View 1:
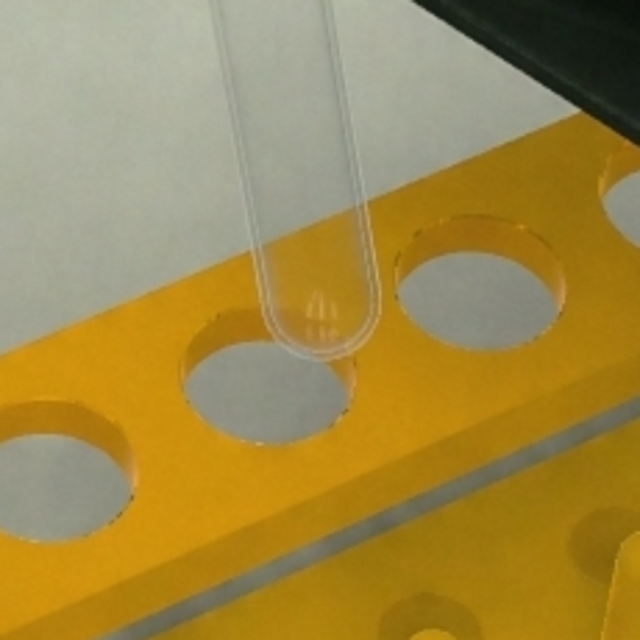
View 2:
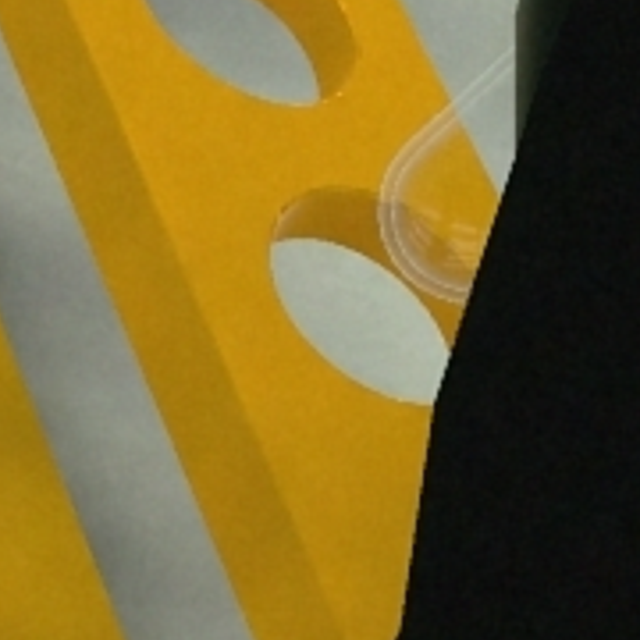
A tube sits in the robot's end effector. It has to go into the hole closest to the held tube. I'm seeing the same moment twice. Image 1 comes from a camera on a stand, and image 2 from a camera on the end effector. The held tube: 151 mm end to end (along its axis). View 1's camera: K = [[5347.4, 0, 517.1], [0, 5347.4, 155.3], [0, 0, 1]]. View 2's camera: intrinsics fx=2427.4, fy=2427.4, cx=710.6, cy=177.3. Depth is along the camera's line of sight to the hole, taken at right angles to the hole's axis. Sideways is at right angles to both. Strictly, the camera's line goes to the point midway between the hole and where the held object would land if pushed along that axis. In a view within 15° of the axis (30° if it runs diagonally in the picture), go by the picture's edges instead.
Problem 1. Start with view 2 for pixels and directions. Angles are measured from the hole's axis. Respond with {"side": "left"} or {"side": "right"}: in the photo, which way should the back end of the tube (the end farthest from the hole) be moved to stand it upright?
{"side": "left"}

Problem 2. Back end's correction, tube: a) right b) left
b

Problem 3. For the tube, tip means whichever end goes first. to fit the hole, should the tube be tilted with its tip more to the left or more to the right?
right

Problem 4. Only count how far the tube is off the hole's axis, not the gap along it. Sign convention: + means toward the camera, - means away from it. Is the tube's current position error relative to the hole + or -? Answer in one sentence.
The error is +.

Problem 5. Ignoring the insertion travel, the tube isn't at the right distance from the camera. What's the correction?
Move it farther from the camera.

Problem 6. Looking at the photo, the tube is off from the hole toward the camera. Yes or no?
Yes

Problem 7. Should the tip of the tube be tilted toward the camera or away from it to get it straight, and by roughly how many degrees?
Away from the camera, 16°

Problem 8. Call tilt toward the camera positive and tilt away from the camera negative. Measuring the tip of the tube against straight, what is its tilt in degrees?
+16°
